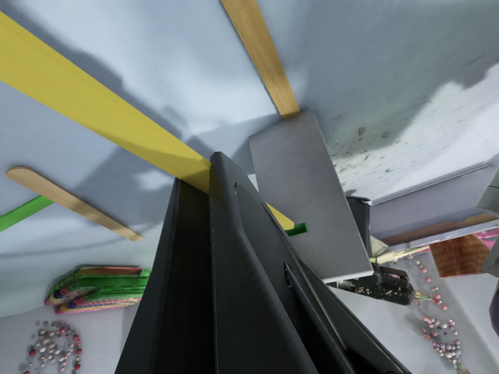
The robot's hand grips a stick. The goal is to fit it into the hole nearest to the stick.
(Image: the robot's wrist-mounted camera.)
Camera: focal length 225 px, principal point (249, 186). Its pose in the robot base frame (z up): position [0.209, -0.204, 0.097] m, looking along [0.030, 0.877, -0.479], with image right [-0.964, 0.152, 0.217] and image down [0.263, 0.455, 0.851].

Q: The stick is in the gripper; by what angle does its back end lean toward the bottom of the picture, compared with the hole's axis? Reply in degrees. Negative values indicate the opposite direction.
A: -6

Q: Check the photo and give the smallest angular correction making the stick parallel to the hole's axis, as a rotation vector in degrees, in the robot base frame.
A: [-8, -2, -8]

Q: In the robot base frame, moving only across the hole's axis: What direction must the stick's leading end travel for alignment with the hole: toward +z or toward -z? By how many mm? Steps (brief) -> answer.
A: Move to the right ≈ 0.1 mm, along [-0.92, -0.29, 0.24]
Move toward the bottom of the picture ≈ 0.1 mm, along [0.23, 0.07, 0.97]
z: 0.1 × 0.24 + 0.1 × 0.97 = 0.1 mm
So: 0.1 mm +z

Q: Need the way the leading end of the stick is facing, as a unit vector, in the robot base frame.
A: [-0.43, 0.89, 0.14]

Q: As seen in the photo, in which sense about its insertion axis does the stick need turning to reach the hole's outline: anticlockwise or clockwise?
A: anticlockwise

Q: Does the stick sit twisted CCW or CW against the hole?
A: It sits twisted 12° CW.

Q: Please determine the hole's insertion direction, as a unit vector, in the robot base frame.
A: [-0.30, 0.95, 0.00]

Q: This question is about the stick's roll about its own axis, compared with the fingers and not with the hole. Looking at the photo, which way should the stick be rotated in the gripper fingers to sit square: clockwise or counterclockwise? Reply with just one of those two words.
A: counterclockwise

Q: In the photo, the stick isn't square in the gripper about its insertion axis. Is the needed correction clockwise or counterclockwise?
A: Counterclockwise

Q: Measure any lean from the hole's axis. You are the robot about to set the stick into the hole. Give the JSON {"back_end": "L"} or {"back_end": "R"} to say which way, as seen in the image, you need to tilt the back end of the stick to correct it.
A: {"back_end": "R"}

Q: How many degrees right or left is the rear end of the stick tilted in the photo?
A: 10° left.
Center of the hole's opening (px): (290, 231)
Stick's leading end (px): (286, 227)
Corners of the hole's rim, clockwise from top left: (275, 230), (304, 222), (306, 231), (277, 239)
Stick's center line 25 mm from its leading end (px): (255, 209)
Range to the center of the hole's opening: 11.4 cm
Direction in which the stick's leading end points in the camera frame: [0.58, 0.42, 0.70]
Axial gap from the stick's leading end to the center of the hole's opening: 7.6 mm
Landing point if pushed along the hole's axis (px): (290, 231)
